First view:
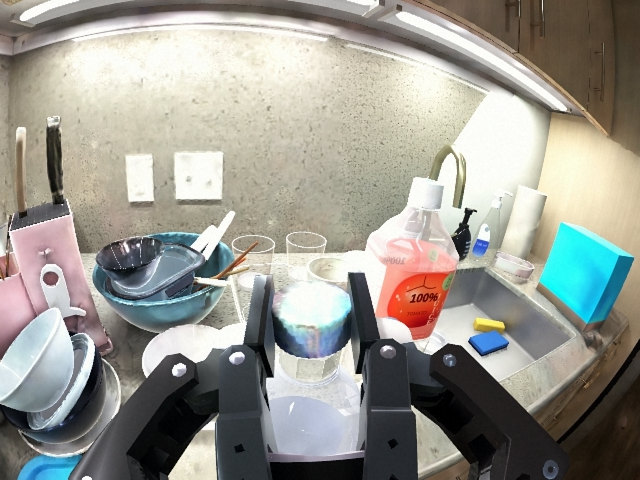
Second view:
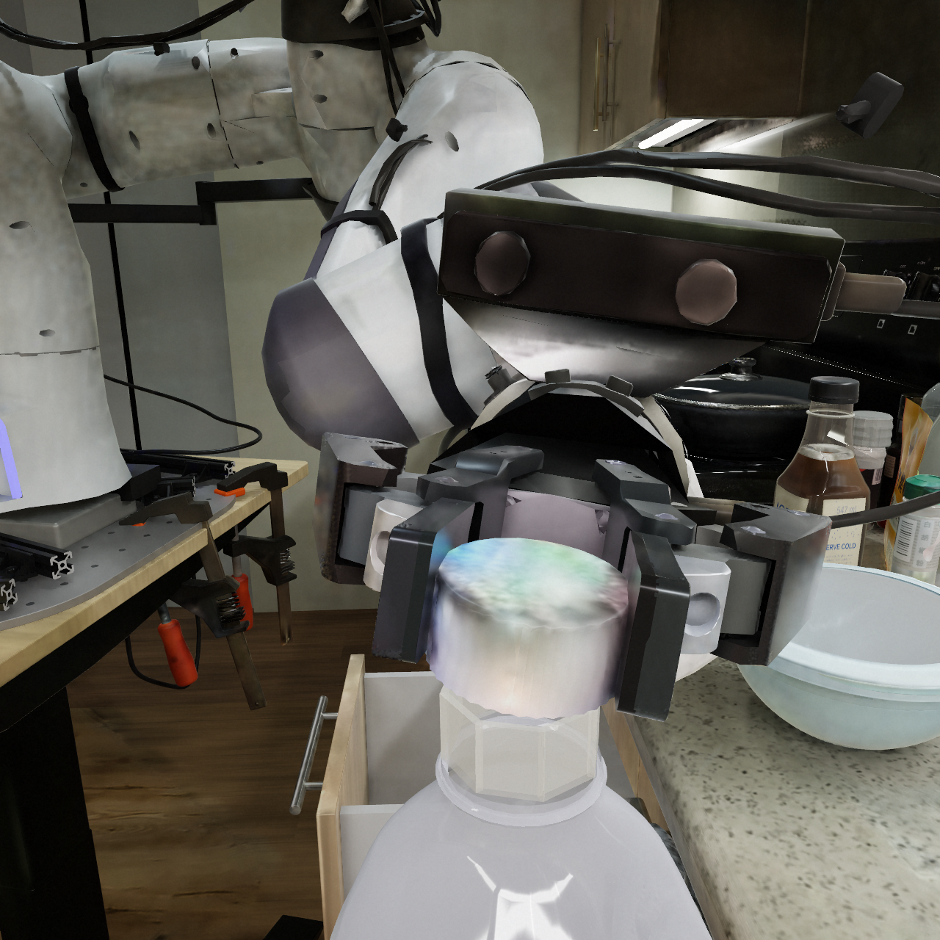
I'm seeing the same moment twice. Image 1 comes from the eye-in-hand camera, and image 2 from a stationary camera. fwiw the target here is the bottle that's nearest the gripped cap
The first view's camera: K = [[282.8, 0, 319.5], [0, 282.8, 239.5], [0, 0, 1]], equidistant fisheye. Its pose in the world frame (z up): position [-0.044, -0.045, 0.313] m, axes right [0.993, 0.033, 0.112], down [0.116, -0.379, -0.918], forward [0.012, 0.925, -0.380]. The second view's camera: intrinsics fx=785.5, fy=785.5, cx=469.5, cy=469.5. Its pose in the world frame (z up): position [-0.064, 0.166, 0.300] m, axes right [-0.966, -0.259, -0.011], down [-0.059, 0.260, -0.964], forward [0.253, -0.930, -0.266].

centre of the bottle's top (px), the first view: (311, 338)
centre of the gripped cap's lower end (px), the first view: (311, 331)
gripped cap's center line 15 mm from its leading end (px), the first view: (311, 302)
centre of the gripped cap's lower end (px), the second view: (523, 660)
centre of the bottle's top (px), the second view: (521, 684)
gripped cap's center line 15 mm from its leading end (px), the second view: (534, 580)
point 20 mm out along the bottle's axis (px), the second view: (522, 576)
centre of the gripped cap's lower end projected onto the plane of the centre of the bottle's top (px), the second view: (523, 683)
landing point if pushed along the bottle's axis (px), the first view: (310, 338)
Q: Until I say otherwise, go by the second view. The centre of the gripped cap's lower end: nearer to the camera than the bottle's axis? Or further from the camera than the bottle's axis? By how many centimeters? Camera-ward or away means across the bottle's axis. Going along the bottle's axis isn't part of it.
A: 0.0 cm
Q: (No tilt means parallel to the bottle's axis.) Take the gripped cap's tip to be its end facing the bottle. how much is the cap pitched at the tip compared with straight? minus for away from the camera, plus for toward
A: -2°
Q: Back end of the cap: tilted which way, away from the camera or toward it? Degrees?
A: Toward the camera, 2°
